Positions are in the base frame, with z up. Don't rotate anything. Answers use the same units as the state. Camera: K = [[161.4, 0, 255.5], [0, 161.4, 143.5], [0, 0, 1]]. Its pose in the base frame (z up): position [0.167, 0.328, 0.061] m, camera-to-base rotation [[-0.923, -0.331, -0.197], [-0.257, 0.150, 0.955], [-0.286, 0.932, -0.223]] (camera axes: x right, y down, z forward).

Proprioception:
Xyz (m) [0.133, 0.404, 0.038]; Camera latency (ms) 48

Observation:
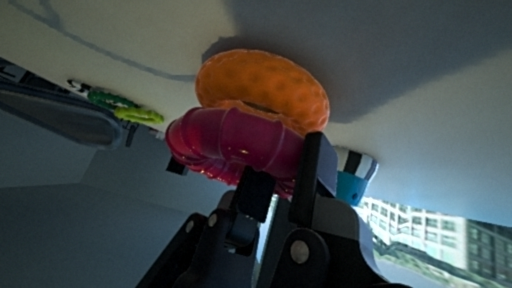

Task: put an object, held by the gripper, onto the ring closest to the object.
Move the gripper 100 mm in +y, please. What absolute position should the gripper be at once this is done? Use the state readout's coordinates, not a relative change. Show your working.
Now at [0.133, 0.404, 0.038]
Move by [0.000, 0.100, 0.000]
x: 0.133 + 0.000 = 0.133
y: 0.404 + 0.100 = 0.504
z: 0.038 + 0.000 = 0.038
Answer: [0.133, 0.504, 0.038]
